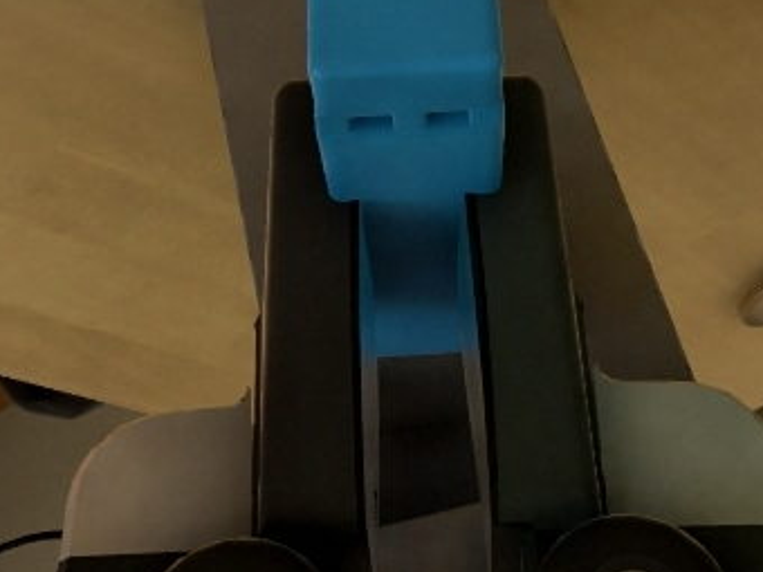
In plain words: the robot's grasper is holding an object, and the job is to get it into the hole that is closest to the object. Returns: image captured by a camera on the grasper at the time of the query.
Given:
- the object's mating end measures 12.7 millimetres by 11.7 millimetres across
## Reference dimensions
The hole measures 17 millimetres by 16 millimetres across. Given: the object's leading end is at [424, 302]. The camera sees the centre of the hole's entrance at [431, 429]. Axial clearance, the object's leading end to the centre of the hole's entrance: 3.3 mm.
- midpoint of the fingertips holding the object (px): [415, 152]
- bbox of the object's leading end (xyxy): [359, 244, 492, 362]
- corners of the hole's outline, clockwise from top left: [329, 373], [494, 335], [540, 487], [363, 531]
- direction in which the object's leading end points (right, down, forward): [0.02, 0.47, 0.88]
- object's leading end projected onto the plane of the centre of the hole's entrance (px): [424, 316]
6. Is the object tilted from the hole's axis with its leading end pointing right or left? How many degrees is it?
0°
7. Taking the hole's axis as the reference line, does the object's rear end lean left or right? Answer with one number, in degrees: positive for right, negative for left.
0
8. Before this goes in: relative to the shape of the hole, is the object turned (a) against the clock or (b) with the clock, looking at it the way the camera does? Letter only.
b
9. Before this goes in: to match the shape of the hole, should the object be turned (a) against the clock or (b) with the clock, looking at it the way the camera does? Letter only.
a
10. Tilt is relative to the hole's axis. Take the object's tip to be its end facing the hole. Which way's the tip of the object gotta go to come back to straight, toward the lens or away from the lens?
Toward
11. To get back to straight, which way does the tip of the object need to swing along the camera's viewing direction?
Toward the camera
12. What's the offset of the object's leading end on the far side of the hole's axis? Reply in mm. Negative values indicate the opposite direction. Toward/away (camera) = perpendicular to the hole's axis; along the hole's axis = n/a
11.9
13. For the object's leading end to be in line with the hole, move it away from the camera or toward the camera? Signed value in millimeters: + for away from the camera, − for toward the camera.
-11.9
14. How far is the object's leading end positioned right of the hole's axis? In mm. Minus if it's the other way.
-0.4
